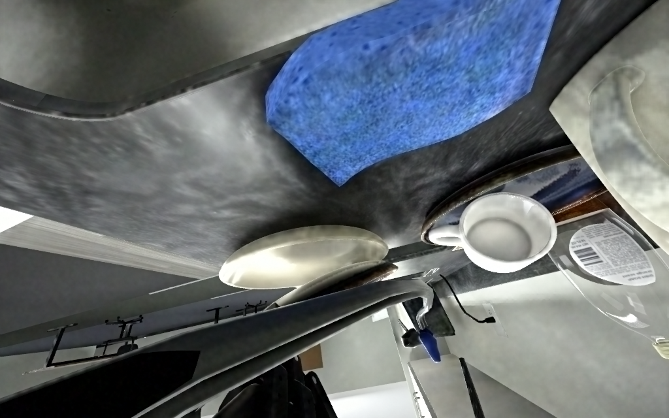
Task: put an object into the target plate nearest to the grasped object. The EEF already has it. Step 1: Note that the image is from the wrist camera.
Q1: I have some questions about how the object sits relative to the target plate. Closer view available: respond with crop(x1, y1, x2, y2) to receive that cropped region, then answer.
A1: crop(190, 148, 460, 418)
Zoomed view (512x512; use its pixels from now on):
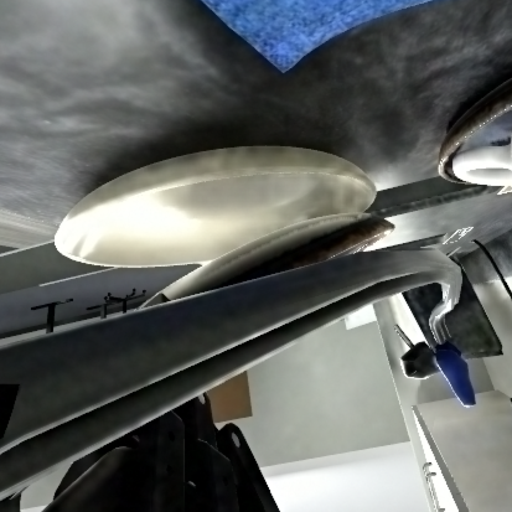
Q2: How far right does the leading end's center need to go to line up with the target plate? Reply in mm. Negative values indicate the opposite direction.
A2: -1.3
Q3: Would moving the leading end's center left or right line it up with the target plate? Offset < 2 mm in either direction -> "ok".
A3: ok
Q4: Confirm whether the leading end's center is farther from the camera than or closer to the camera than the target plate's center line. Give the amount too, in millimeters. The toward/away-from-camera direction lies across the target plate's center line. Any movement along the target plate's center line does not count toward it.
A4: Unclear from this view: somewhere between 10.0 mm closer and 7.0 mm farther. A closer look or another angle would help.
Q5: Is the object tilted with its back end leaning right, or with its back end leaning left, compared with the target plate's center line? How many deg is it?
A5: Right, 16°
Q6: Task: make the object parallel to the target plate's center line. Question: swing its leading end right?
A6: Yes
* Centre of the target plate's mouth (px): [227, 231]
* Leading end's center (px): [235, 273]
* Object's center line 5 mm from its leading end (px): [237, 280]
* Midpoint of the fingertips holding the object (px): [156, 322]
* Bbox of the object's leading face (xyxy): [115, 214, 334, 331]
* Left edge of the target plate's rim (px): [72, 257]
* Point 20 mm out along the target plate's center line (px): [231, 258]
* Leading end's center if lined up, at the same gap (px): [233, 273]
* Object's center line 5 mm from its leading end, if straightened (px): [236, 280]
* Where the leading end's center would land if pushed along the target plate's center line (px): [229, 230]
